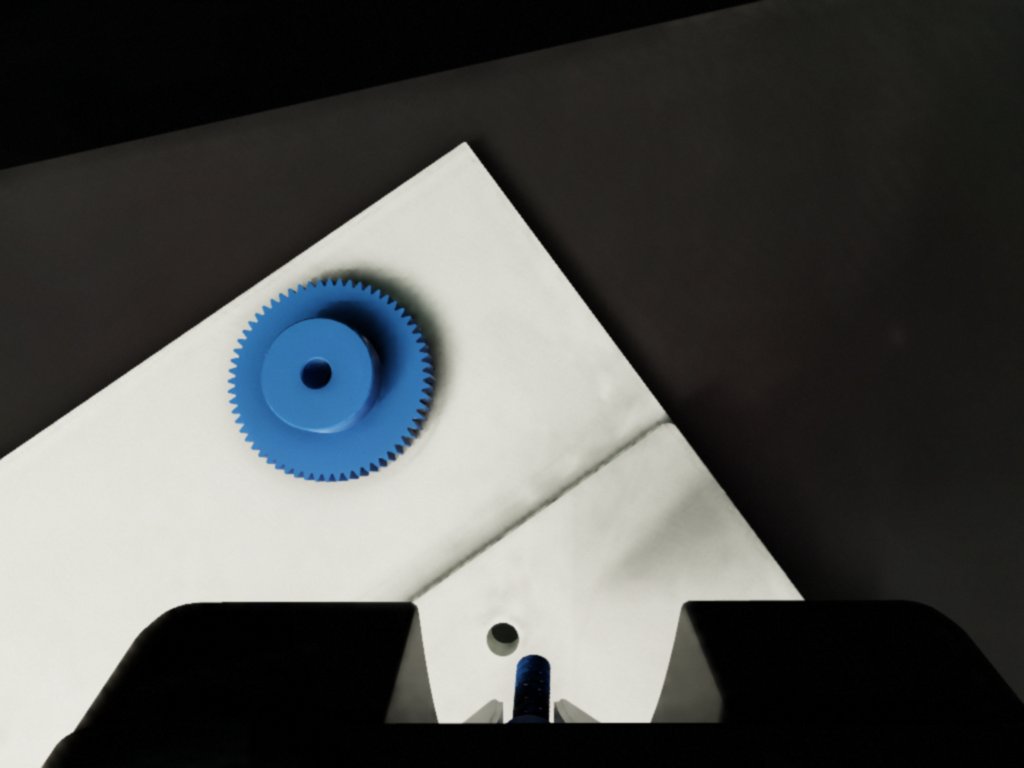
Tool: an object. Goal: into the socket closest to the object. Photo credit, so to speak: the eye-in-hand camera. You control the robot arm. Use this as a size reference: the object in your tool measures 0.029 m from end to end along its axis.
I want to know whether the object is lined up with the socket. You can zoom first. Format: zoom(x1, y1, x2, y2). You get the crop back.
zoom(430, 580, 590, 740)
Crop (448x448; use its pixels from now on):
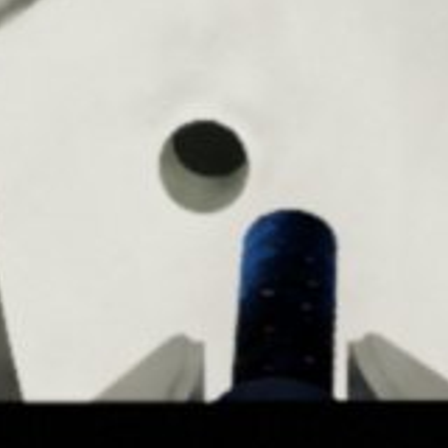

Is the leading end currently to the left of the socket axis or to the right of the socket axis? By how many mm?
right, 9 mm

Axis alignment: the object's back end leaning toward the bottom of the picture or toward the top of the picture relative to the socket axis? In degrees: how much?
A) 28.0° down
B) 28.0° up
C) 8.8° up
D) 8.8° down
A
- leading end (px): (290, 242)
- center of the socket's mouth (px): (204, 166)
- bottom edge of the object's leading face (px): (291, 280)
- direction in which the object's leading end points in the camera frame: [0.07, -0.35, 0.93]

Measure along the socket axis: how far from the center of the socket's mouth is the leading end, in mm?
Unclear when looking along the axis: about 20 to 42 mm. A look from the side would settle it.
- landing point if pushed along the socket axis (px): (295, 168)
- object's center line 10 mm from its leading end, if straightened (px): (287, 276)
